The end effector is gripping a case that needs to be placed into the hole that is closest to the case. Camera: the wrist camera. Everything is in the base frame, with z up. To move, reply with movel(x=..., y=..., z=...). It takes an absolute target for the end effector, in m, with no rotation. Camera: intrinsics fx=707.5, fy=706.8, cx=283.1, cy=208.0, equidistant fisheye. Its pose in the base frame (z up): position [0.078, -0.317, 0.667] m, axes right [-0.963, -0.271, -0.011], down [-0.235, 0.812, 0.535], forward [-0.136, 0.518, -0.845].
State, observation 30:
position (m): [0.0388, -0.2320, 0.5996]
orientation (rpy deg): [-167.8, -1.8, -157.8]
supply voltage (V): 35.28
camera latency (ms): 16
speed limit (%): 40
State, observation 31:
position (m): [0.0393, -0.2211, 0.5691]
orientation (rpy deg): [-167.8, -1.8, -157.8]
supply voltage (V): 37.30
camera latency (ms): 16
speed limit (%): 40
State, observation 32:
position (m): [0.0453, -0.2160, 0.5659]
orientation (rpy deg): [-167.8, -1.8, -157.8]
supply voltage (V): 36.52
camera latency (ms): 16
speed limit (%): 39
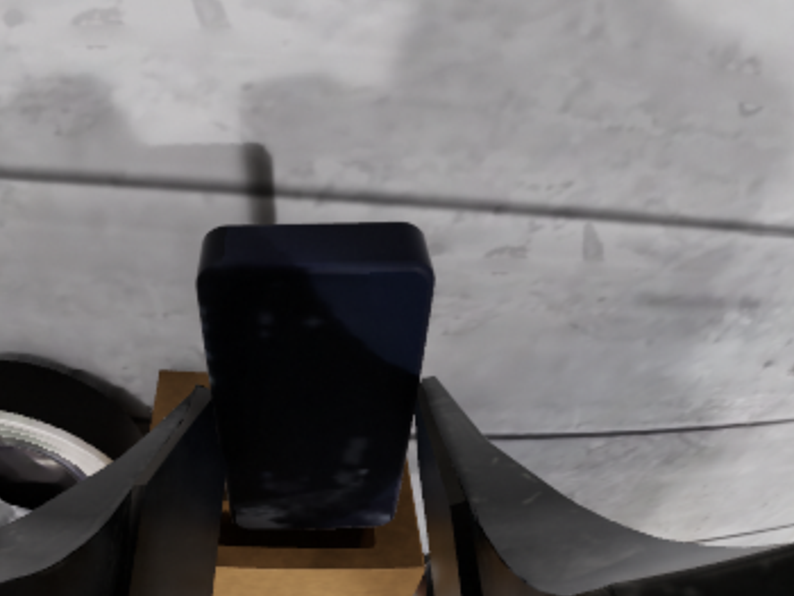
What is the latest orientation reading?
[-167.8, -1.8, -157.8]
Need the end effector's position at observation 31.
[0.0393, -0.2211, 0.5691]
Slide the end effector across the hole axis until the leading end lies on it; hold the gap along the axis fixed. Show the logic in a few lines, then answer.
Now at [0.0453, -0.2160, 0.5659]
Move by [0.0043, 0.0009, 0.0024]
x: 0.0453 + 0.0043 = 0.0496
y: -0.2160 + 0.0009 = -0.2151
z: 0.5659 + 0.0024 = 0.5683
Final answer: movel(x=0.0496, y=-0.2151, z=0.5683)
